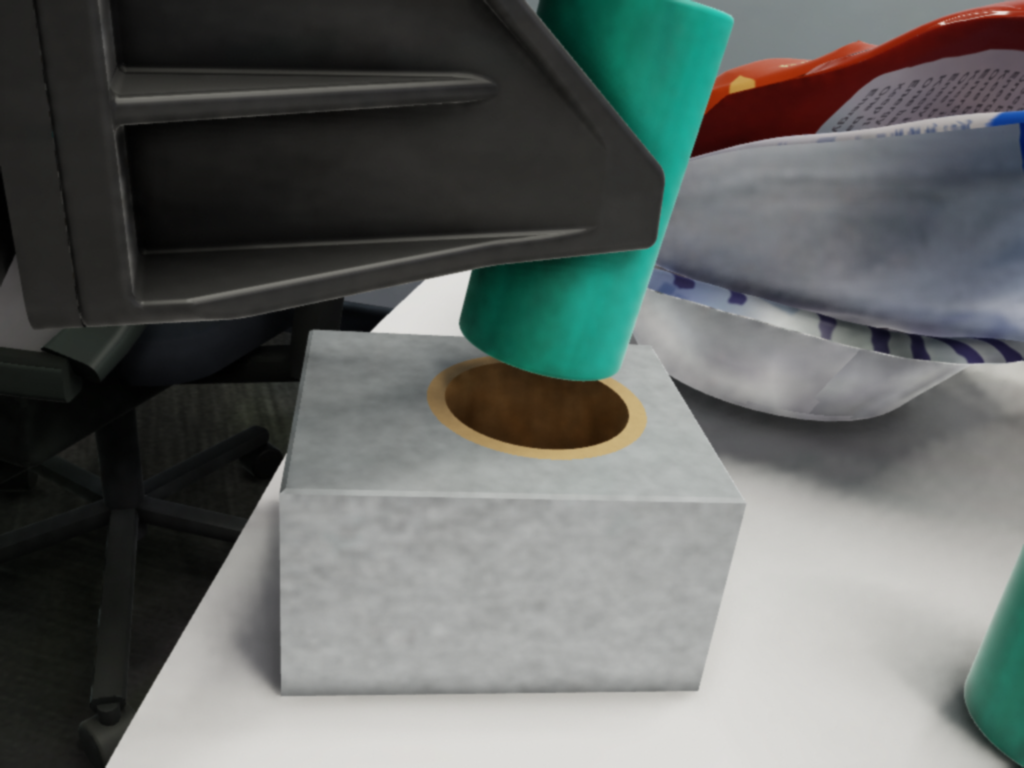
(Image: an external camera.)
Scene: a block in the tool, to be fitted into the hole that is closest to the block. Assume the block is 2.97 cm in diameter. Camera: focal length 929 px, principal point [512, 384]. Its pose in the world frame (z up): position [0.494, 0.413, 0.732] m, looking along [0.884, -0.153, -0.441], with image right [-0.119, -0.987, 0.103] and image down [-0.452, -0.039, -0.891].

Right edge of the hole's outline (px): [629, 413]
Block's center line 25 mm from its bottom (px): [578, 210]
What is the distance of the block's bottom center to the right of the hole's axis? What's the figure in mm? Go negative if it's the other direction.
-1
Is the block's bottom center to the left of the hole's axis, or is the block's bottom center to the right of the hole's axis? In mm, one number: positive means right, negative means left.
-1
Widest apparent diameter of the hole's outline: 185 px
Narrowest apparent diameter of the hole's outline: 84 px
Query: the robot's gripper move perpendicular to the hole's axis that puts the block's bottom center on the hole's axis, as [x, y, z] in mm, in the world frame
[-3.6, -0.1, 0.0]
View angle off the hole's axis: 63°
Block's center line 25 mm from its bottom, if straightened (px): [556, 208]
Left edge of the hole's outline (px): [445, 390]
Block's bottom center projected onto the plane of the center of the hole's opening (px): [533, 392]
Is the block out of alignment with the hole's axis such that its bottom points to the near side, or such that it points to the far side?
Near side
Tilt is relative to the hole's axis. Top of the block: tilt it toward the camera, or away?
Toward
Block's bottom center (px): [539, 346]
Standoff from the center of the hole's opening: 9 mm
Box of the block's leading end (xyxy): [458, 313, 620, 383]
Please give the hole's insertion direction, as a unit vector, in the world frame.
[0.00, 0.00, -1.00]
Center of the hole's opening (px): [537, 402]
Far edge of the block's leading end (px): [541, 320]
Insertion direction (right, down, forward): [-0.10, 0.89, 0.44]
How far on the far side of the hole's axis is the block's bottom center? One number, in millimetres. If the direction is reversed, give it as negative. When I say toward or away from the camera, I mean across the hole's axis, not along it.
+4
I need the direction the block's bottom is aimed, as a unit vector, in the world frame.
[-0.05, 0.16, -0.99]
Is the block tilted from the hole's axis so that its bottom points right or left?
Left
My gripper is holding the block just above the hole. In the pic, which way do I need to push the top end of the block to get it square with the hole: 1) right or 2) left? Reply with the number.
2
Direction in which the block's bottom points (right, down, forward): [-0.25, 0.89, 0.37]
